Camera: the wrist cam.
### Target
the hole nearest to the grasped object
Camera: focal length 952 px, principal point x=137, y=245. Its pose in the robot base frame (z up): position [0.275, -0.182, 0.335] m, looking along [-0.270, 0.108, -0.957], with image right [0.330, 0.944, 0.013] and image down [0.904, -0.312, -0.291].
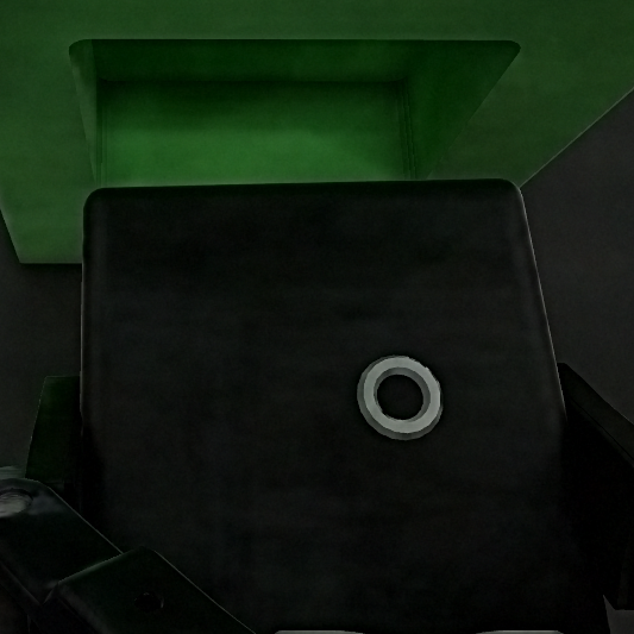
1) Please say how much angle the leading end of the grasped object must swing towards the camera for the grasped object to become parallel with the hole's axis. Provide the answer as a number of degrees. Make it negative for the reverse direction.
+7.5

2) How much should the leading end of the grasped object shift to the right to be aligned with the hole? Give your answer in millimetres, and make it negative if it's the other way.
-0.6

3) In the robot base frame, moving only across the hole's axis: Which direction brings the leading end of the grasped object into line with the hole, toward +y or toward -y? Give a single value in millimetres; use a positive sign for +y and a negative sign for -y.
-2.1

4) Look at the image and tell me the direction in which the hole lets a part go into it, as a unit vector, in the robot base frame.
[-0.95, 0.32, 0.00]

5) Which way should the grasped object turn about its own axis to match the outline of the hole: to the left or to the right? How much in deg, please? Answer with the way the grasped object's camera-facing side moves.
right, 1.1°

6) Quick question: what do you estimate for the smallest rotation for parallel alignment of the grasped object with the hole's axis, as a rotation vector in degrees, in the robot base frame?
[3, 7, -1]

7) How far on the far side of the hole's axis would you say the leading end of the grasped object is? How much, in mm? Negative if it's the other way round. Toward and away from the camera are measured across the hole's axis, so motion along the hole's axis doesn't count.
+9.5

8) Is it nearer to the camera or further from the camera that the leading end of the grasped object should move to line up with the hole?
nearer

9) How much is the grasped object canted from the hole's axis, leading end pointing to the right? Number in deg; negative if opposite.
-2.2

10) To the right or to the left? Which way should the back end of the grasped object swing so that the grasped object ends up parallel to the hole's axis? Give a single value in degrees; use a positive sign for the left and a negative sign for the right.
+2.2

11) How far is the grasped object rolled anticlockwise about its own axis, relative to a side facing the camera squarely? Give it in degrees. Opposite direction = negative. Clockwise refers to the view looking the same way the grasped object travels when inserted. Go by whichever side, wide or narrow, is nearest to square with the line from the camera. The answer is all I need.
-9.9
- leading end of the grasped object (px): x=283, y=260
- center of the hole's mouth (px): x=273, y=130
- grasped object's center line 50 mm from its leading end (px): x=308, y=516
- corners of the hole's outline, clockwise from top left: x=69, y=38, x=545, y=40, x=412, y=193, x=85, y=193
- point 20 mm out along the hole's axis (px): x=278, y=226
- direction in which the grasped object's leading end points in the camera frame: [-0.02, -0.91, 0.42]
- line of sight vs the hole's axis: 66.6°
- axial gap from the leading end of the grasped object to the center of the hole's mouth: 24.2 mm
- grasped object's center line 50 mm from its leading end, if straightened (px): x=297, y=520
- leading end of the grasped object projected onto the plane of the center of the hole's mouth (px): x=277, y=148
